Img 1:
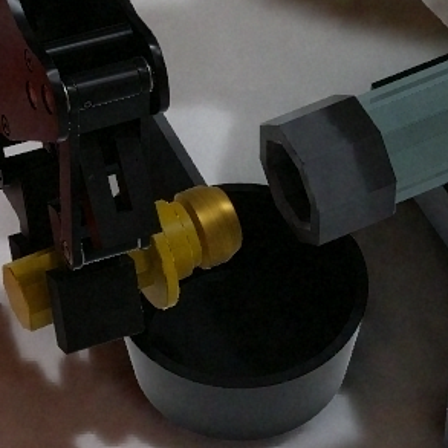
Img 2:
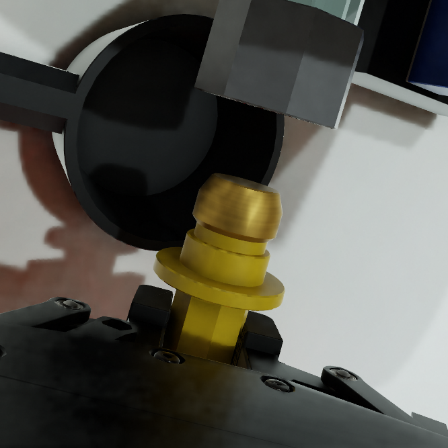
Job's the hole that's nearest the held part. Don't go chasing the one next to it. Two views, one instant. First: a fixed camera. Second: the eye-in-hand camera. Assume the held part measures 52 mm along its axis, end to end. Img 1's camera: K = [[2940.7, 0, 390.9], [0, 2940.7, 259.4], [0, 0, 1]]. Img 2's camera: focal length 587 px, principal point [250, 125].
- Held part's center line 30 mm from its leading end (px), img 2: [207, 319]
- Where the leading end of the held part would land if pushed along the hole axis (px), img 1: [290, 192]
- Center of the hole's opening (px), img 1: [288, 185]
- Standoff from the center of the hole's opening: 16 mm
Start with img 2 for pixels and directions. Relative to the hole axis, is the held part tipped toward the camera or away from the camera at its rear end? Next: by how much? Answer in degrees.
Toward, 1°
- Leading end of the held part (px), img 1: [228, 217]
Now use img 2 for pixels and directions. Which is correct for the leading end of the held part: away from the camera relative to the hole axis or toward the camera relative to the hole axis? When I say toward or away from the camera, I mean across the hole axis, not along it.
Away
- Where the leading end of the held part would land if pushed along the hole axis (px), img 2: [267, 110]
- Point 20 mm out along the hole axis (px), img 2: [239, 202]
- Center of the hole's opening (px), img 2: [266, 109]
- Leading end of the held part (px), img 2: [246, 182]
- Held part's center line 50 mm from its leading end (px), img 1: [24, 295]
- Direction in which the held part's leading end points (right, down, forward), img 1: [0.87, -0.35, 0.34]
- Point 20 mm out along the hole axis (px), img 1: [209, 216]
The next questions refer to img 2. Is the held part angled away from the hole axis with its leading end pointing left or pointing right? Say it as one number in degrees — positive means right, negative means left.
-1
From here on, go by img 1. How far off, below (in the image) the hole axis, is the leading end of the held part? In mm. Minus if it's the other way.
2
